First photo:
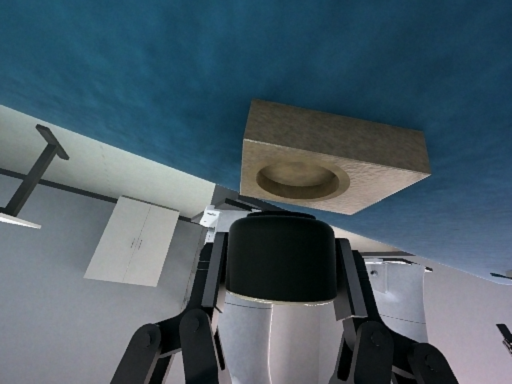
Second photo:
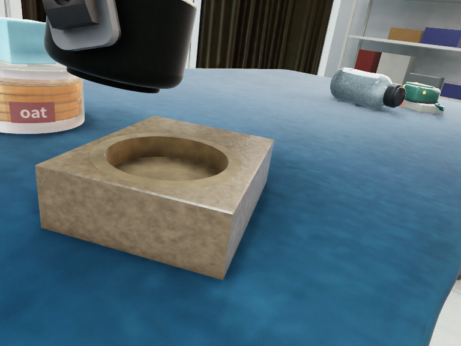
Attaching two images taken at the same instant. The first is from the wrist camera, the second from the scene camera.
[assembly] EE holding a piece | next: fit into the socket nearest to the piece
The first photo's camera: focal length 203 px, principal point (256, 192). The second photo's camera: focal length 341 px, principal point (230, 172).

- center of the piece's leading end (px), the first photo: (280, 217)
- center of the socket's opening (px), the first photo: (295, 183)
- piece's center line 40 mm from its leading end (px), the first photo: (279, 291)
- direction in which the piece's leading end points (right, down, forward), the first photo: [0.05, -0.96, 0.27]
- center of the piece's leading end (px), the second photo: (115, 81)
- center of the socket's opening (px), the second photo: (168, 155)
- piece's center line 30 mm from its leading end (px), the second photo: (126, 10)
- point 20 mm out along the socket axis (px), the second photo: (171, 117)
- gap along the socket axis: 34.8 mm
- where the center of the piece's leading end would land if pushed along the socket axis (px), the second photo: (115, 153)
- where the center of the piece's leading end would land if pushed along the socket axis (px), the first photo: (286, 166)

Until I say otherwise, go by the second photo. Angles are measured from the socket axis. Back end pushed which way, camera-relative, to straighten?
Toward the camera.

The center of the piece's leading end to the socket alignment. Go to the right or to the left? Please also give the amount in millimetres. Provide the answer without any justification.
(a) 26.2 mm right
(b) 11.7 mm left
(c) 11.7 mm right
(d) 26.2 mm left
a

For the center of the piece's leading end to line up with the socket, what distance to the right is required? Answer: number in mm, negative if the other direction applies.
26.2

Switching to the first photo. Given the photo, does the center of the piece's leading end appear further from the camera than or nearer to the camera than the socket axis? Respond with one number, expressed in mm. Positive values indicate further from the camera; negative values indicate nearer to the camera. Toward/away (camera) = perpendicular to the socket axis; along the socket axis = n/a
-25.0
